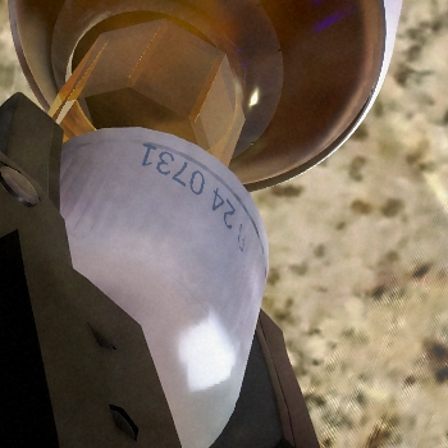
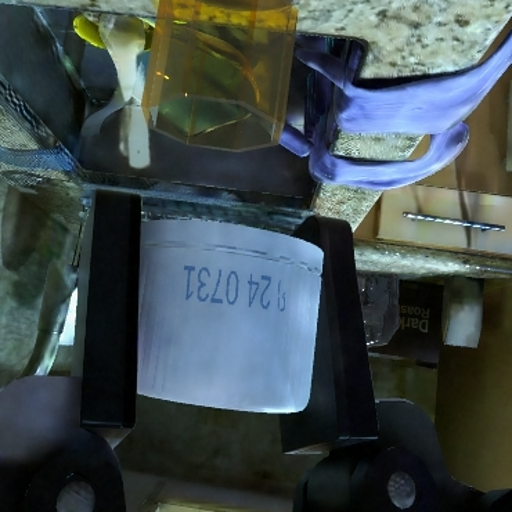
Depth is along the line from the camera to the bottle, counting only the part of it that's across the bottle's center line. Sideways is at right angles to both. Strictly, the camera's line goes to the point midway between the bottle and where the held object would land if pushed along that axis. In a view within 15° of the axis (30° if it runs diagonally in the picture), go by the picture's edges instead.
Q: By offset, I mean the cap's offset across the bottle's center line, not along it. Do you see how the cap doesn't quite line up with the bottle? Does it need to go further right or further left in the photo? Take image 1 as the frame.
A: It needs to go further left.

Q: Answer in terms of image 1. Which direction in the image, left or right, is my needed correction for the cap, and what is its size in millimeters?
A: Left, 5.9 mm

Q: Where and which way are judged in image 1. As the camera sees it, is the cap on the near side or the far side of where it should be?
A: the near side

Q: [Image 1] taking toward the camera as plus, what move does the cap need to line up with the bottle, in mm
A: -2.6 mm
